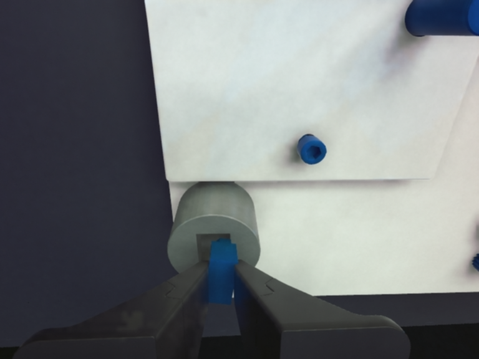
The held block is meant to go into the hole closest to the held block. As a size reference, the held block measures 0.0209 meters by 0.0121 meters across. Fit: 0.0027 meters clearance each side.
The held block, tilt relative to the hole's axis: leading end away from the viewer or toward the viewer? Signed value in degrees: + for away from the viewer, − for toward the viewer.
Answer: 15

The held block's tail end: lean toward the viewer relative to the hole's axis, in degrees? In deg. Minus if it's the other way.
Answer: 15

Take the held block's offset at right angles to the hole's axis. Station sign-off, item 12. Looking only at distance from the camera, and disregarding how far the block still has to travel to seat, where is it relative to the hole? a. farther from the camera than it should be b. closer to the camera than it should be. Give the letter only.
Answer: b

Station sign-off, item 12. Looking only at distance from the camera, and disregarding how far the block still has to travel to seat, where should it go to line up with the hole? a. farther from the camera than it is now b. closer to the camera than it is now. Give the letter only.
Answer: a

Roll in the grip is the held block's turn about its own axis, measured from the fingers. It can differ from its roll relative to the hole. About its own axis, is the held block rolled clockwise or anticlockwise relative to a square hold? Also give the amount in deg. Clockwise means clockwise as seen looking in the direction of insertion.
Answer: Clockwise, 9 degrees

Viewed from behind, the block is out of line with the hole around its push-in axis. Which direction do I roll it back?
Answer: Counterclockwise

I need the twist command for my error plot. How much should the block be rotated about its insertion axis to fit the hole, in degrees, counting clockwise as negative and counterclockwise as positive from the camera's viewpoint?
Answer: 10°

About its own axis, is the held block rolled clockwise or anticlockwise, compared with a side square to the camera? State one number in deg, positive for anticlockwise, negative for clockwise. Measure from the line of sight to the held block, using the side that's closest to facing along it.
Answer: -9

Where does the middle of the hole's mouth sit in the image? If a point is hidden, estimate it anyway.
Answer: x=214, y=253

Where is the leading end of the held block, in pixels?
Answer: x=221, y=253

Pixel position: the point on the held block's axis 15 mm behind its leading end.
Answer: x=220, y=268

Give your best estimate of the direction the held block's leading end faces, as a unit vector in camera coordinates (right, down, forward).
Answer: [-0.06, -0.23, 0.97]

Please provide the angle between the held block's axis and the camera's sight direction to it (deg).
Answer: 28 degrees

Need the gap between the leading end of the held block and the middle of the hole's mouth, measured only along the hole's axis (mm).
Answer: 2.7 mm

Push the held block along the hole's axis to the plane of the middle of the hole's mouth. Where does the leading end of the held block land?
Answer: x=221, y=249
